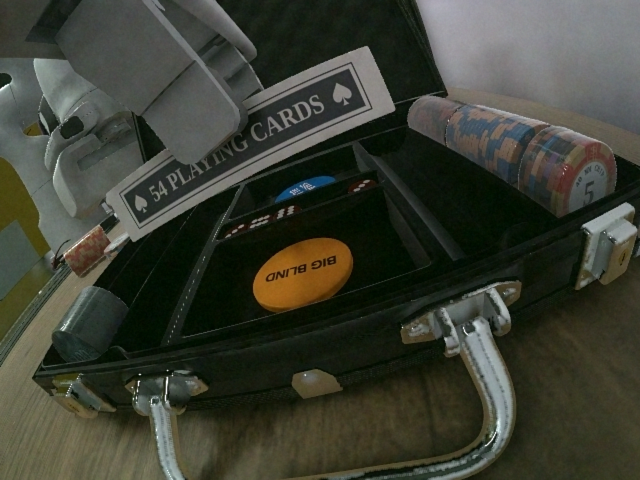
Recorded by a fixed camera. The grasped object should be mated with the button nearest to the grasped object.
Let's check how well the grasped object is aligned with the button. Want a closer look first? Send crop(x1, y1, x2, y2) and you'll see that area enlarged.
crop(80, 40, 460, 420)
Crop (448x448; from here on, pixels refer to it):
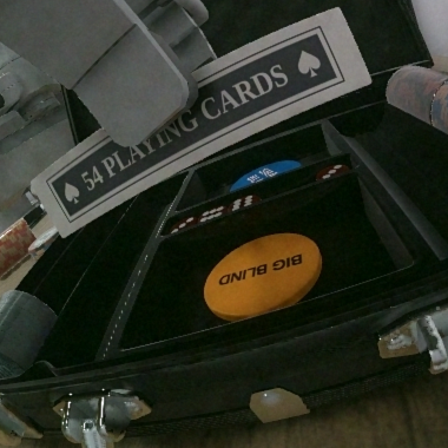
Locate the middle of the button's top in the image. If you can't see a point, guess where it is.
(259, 269)
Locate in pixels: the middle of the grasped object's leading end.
(215, 144)
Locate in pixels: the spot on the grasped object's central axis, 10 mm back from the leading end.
(201, 116)
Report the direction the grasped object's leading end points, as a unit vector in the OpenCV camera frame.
[0.42, 0.83, 0.37]
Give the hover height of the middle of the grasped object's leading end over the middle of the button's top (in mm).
52
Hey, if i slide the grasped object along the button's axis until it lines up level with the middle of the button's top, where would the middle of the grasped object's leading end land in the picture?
(272, 270)
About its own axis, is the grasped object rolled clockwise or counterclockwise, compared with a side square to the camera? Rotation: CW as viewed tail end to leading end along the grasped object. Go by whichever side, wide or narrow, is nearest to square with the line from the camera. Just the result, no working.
clockwise
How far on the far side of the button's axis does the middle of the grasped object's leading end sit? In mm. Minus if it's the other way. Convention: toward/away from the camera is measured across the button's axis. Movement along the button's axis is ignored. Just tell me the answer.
-5
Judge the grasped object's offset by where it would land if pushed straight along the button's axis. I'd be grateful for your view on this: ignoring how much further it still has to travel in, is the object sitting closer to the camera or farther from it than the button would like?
closer
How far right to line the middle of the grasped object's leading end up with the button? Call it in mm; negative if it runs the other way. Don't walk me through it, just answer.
-5
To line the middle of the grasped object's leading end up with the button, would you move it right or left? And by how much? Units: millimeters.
5 mm left
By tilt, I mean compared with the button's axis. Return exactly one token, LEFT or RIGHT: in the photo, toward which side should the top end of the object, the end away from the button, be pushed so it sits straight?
RIGHT
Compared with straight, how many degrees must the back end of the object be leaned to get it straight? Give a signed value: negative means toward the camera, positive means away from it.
-8.4°
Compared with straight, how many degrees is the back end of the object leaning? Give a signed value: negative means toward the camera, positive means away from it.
+8.4°
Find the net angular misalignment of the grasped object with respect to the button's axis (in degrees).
8.9
